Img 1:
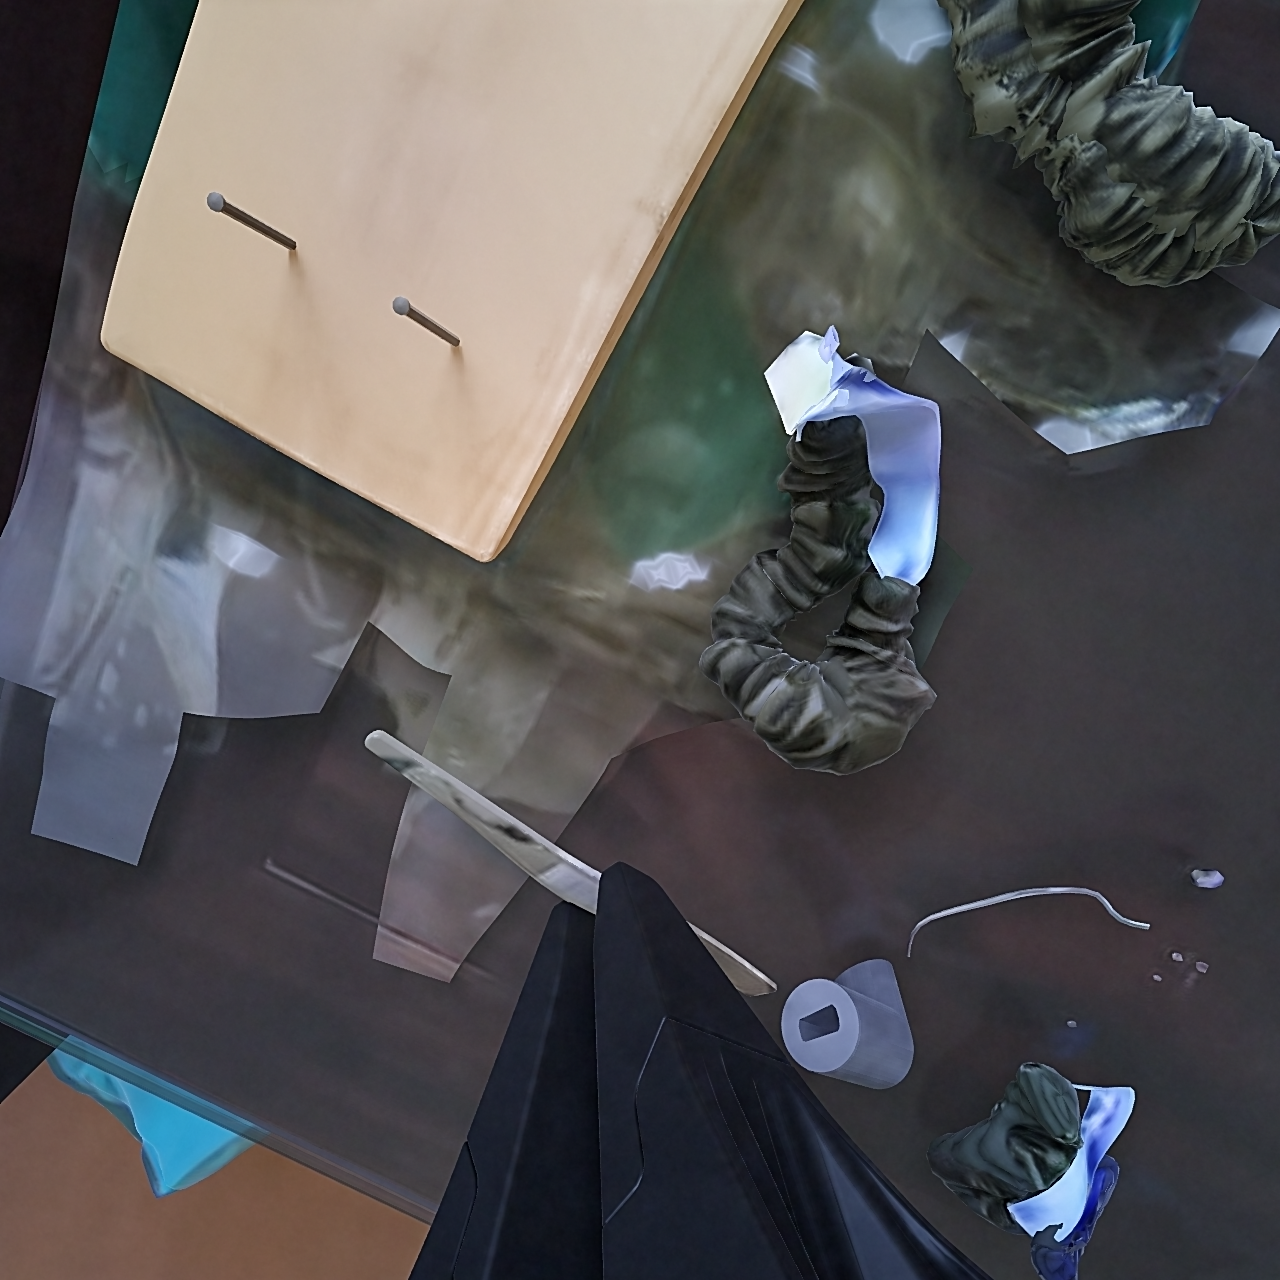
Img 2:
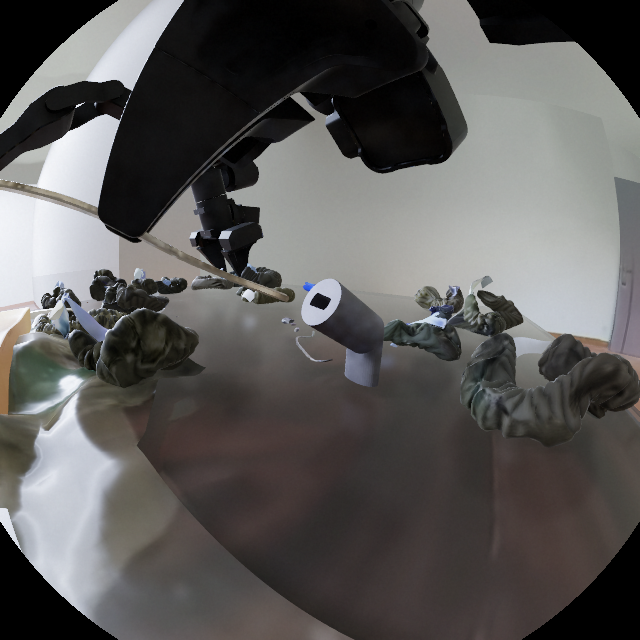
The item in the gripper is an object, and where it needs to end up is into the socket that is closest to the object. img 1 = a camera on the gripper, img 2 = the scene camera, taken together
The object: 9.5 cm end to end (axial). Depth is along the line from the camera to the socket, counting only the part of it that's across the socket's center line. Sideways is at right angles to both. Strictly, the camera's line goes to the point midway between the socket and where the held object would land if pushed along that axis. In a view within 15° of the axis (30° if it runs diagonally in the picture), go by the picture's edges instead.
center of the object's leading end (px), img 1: (766, 992)
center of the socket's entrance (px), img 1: (818, 1024)
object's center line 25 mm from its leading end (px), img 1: (690, 943)
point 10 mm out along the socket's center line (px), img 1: (794, 1015)
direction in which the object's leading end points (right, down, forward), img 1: [0.62, 0.58, 0.53]
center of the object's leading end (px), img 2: (288, 298)
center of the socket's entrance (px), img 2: (320, 301)
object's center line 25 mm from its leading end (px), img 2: (206, 264)
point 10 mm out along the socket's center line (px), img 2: (298, 285)
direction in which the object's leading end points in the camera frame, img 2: [0.72, 0.28, 0.64]
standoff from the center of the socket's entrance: 13 mm
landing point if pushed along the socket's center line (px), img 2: (318, 317)
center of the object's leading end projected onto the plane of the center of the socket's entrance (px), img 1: (797, 1003)
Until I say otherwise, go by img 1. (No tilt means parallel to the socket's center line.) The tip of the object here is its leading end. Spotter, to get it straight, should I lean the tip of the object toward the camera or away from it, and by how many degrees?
Away from the camera, 5°
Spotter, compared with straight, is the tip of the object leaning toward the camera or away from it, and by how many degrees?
Toward the camera, 5°
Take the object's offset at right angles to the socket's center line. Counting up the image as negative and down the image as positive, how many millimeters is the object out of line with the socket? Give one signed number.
-2 mm
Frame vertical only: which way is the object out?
Toward the top
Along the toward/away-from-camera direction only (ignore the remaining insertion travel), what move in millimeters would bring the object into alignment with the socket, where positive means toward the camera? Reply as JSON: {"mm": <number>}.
{"mm": 5}
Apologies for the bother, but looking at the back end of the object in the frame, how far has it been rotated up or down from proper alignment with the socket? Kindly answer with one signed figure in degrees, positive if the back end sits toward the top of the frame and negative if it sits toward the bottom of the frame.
+7°
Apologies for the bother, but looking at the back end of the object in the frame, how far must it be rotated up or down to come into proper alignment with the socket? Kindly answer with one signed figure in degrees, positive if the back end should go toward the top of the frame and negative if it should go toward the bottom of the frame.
-7°
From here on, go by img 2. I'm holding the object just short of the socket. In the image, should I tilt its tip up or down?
Down
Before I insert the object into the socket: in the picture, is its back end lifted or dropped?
Dropped
